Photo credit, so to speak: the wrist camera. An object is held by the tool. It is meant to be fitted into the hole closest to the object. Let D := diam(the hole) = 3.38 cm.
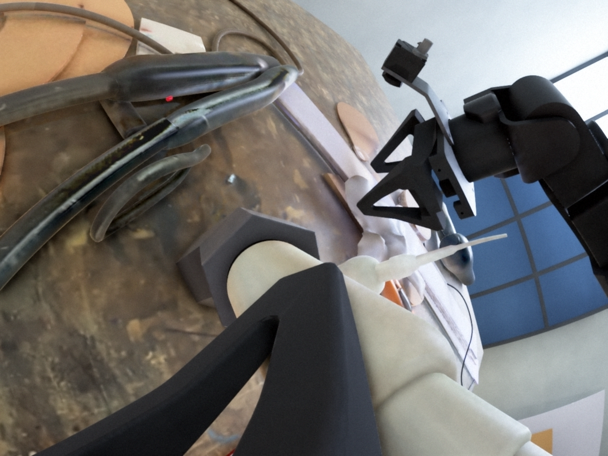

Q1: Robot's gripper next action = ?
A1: Shift the object 1 mm right and 2 mm down in the image. Then slide it straight in.
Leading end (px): (269, 282)
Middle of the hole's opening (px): (268, 280)
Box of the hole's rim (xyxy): [226, 239, 307, 317]
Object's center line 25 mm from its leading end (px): (292, 308)
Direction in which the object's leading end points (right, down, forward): [-0.38, -0.14, 0.91]
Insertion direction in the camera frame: [-0.37, -0.16, 0.92]
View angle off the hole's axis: 24°

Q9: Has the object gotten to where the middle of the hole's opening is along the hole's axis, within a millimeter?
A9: No
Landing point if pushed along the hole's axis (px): (265, 276)
